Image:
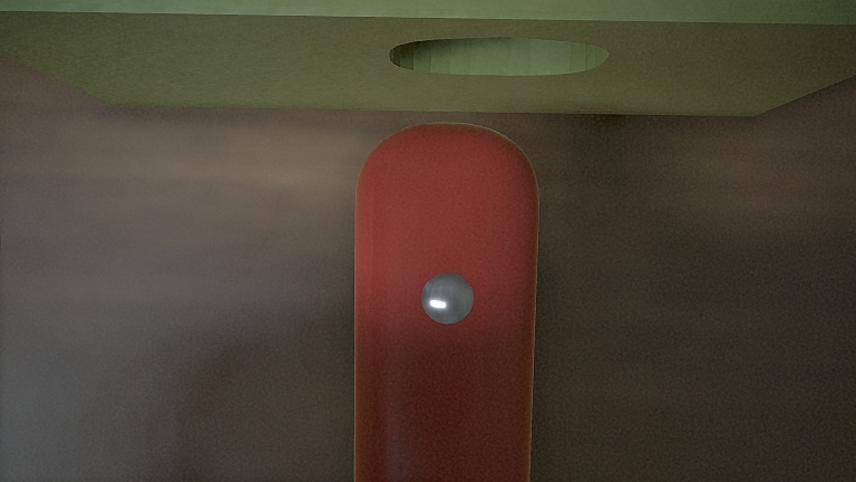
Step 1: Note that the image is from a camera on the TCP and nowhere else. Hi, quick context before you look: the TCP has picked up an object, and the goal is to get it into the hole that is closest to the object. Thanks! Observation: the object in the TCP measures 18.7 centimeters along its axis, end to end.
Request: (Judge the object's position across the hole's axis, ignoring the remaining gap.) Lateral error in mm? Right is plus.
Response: -4 mm

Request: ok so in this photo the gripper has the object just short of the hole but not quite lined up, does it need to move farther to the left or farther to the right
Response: farther to the right

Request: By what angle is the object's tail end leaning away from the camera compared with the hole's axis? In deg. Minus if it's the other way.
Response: -4

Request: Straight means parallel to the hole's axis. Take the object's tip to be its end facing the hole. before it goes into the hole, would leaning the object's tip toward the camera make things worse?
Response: no

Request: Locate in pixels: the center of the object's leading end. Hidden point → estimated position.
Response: (448, 125)

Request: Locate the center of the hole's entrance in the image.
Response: (497, 58)

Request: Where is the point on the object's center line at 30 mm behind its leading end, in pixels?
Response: (441, 458)

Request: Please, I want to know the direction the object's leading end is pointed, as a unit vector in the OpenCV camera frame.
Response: [0.02, -1.00, 0.08]

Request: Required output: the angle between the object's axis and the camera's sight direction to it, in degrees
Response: 78°

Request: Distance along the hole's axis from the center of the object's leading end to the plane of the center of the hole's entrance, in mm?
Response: 6 mm

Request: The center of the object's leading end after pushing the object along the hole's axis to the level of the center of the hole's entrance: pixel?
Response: (449, 57)

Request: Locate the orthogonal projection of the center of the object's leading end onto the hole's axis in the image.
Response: (496, 126)

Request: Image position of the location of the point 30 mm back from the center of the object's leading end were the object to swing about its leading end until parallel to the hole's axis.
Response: (443, 454)
